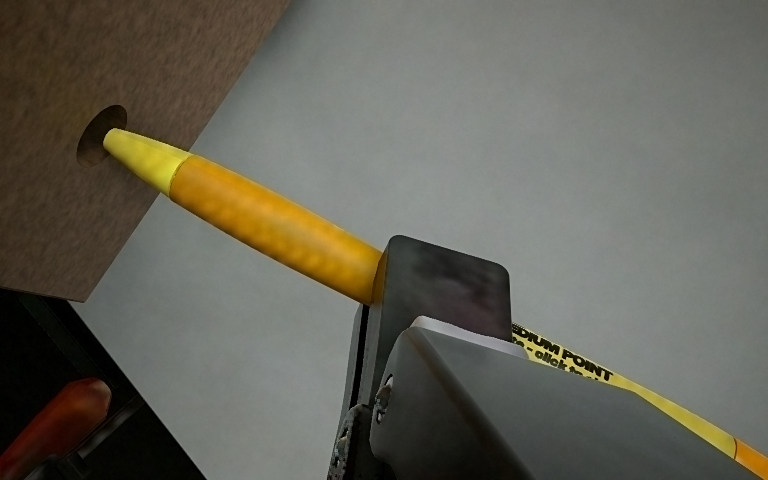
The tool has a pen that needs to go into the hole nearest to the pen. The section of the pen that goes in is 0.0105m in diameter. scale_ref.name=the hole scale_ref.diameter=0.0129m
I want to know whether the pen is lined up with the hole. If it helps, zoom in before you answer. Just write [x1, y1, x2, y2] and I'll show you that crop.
[30, 50, 300, 320]
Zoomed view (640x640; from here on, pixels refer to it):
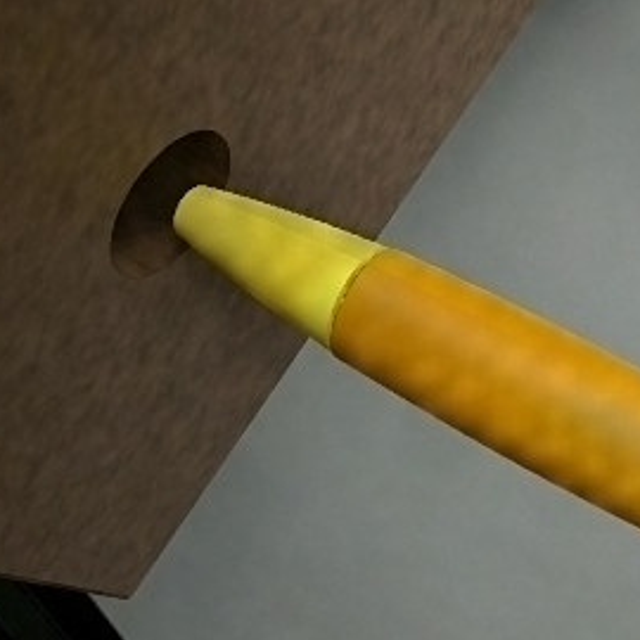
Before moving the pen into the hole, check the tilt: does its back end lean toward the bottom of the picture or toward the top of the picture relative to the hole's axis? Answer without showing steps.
Up
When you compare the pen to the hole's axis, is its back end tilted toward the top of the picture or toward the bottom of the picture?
Up
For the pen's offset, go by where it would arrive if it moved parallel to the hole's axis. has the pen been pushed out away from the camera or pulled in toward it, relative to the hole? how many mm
pushed out away from the camera, 1.6 mm
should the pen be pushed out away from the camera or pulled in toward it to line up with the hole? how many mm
pulled in toward the camera, 1.6 mm
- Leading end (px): [188, 208]
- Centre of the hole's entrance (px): [172, 205]
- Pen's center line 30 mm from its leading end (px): [529, 390]
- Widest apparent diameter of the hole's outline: 172 px
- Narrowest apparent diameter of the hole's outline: 84 px
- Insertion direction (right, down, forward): [-0.84, -0.53, 0.12]
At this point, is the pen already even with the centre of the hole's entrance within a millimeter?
Yes
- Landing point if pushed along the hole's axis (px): [184, 205]
